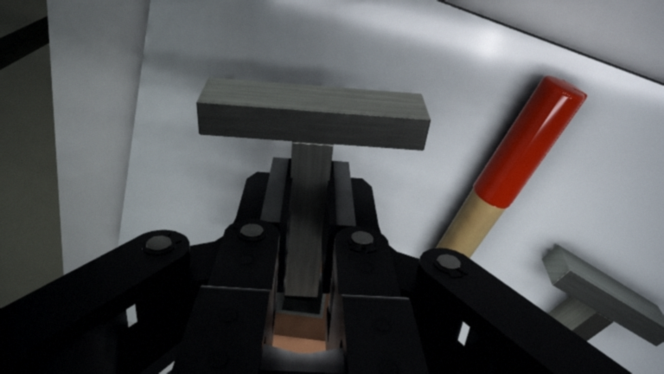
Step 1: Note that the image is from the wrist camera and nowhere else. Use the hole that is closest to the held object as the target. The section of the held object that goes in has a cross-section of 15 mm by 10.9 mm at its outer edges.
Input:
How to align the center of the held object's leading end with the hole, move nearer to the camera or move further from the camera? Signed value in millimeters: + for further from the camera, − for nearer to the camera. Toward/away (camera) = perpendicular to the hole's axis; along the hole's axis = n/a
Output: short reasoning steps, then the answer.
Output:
Leading end at (302, 280), hole at (301, 291)
Gap along the axis ≈ 5.6 mm
Pushed straight in, it lands at (301, 292)
Its miss has a component of 0.4 px nearer to the camera
Scale that way ≈ 2.03 px/mm
Offset = 0.4 / 2.03 = 0.2 mm
Answer: 0.2
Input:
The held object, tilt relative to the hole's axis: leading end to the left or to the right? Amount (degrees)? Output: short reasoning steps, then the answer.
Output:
Leading end at (302, 280)
50 mm back along its center line: (311, 158)
If it were straight, that would be at (309, 151)
The difference has a component of 1.8 px to the right
At about 3.48 px/mm, that's 1.8 / 3.48 = 0.5 mm
Its rear end leans asin(0.5 / 50) = 1° that way, so its leading end points to the left
Answer: Left, 1 deg
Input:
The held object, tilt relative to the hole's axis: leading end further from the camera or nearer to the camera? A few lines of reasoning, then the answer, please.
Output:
If it were straight, the held object would be seen about 47° from end-on
It's seen about 43° from end-on
Its rear end leans 47 - 43 = 4° nearer to the camera, so its leading end points further from the camera
Answer: Further
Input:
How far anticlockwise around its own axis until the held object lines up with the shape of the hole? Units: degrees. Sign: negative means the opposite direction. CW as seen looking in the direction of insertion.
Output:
-6
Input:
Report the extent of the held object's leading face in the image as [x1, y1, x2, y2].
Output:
[284, 263, 318, 298]
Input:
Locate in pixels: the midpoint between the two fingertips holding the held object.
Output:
(309, 190)
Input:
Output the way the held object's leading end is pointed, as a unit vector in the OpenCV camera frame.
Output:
[-0.09, 0.80, 0.59]
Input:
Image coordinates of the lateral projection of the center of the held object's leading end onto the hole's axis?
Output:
(302, 279)
